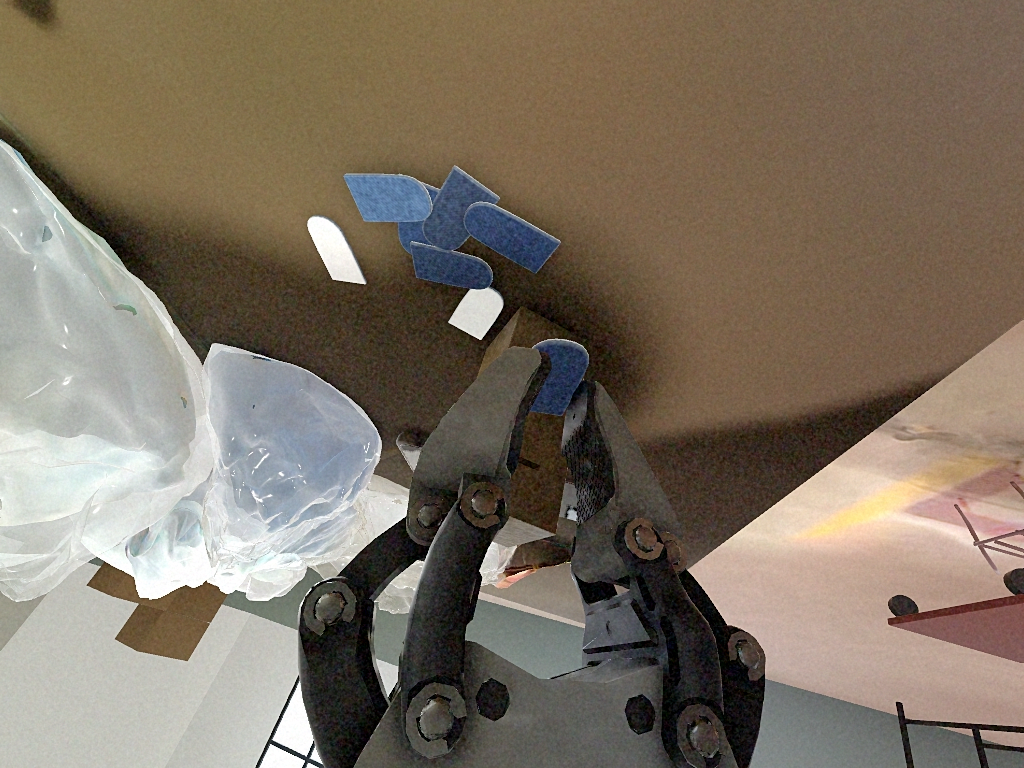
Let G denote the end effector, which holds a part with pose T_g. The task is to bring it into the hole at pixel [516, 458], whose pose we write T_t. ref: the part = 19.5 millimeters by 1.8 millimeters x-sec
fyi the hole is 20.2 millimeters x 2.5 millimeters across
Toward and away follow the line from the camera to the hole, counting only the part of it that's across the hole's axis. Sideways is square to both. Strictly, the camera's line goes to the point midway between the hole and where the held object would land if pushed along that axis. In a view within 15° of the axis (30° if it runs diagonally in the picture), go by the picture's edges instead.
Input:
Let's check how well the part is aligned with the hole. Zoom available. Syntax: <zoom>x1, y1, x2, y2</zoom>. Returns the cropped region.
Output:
<zoom>410, 270, 680, 540</zoom>
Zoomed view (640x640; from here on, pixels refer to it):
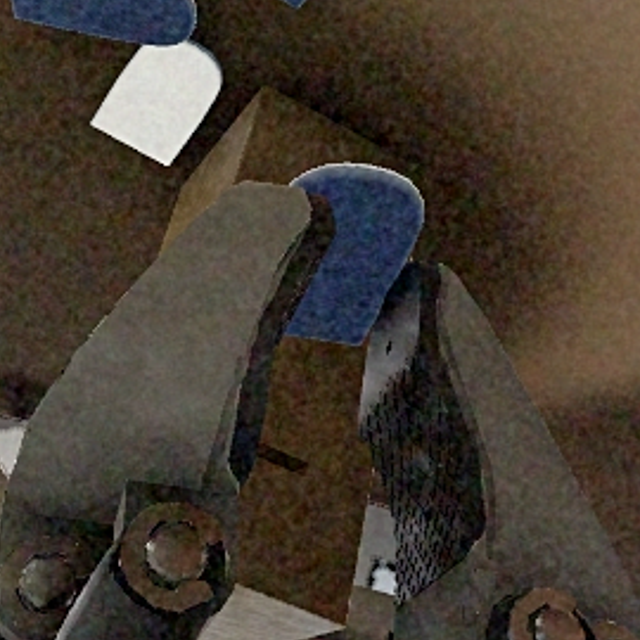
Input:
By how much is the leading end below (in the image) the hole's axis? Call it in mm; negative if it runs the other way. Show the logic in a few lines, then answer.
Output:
Leading end at (295, 331), hole at (253, 446)
Gap along the axis ≈ 25.9 mm
Pushed straight in, it lands at (220, 389)
Its miss has a component of 66.0 px up in the image
Scale that way ≈ 6.2 px/mm
Offset = 66.0 / 6.2 = 10.6 mm
Answer: -10.6
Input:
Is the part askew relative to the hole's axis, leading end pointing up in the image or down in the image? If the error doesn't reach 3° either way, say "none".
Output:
down
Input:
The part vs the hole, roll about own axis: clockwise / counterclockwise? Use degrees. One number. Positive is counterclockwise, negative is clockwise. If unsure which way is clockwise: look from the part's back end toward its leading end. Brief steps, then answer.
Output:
Across its leading end, its midline runs from (228, 321) to (360, 341)
Matched to the hole, that would run from (230, 312) to (359, 351)
So it's rolled about 9° counterclockwise
Answer: 9
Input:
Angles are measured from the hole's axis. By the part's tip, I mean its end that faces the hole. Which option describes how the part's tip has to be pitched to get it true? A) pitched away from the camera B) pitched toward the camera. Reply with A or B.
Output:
B
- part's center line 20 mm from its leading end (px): (332, 253)
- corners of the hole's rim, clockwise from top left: (200, 416), (308, 463), (305, 477), (196, 430)
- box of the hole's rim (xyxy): [196, 416, 308, 477]
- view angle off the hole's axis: 31°
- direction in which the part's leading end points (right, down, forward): [-0.19, 0.55, 0.81]
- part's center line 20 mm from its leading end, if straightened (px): (369, 274)
